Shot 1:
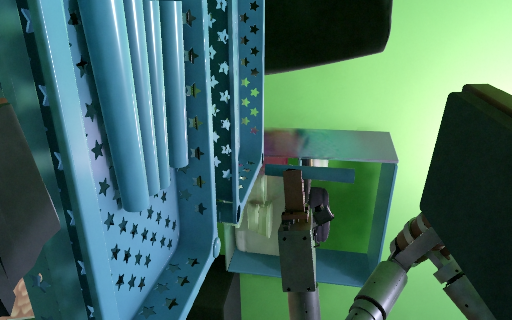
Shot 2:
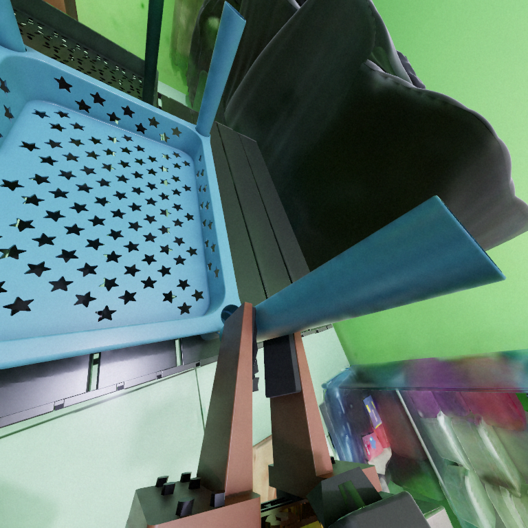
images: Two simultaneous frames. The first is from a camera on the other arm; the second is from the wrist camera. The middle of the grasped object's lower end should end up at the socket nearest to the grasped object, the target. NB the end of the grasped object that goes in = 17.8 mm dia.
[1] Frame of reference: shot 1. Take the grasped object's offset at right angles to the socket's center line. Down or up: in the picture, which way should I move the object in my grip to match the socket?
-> up
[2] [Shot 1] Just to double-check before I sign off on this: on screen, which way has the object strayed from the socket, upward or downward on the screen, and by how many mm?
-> Downward, 16 mm
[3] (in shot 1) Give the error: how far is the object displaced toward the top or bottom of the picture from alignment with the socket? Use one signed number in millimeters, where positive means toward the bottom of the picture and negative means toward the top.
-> +16 mm
